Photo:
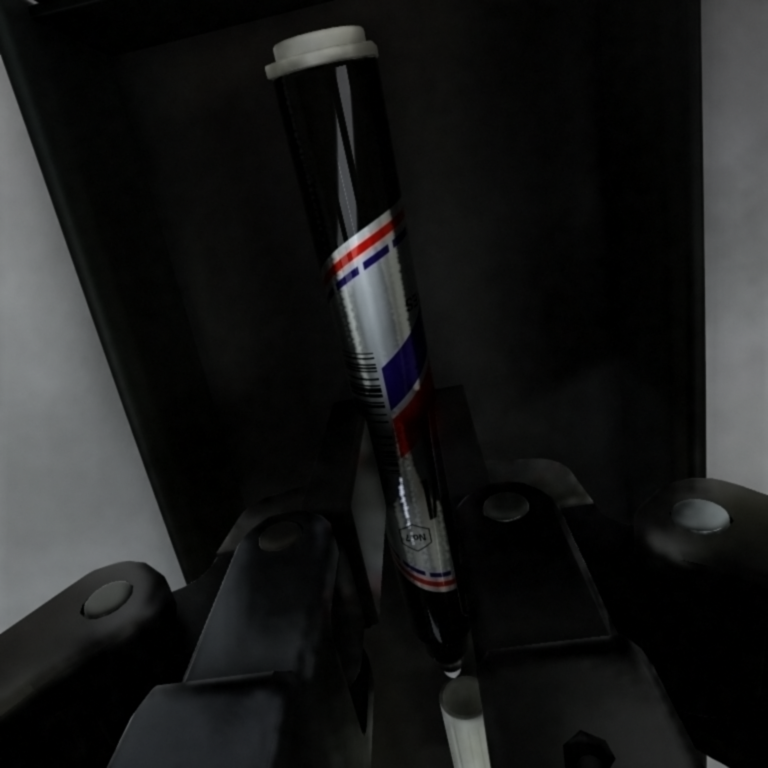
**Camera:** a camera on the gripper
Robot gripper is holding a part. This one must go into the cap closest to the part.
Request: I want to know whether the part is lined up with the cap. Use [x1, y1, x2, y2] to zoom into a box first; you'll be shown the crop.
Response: [350, 568, 550, 768]
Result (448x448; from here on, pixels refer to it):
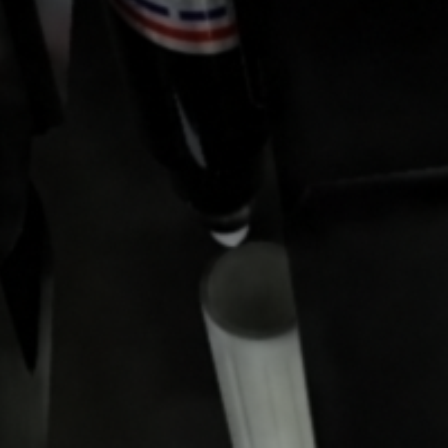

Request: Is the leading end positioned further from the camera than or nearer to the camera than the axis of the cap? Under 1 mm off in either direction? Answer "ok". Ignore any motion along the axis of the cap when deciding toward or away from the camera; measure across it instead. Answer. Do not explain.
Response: ok

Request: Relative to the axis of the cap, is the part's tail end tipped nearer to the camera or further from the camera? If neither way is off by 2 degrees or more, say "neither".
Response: Nearer

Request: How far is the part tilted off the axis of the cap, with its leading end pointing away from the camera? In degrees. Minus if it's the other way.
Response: 9
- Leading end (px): (232, 240)
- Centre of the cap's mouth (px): (258, 284)
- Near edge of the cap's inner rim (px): (267, 329)
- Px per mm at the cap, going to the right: 8.8
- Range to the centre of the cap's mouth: 16.0 cm
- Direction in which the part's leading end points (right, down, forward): [0.19, 0.87, 0.45]
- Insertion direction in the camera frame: [0.19, 0.93, 0.30]
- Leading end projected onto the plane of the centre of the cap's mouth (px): (242, 289)
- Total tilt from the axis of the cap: 9 degrees
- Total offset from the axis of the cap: 1.9 mm
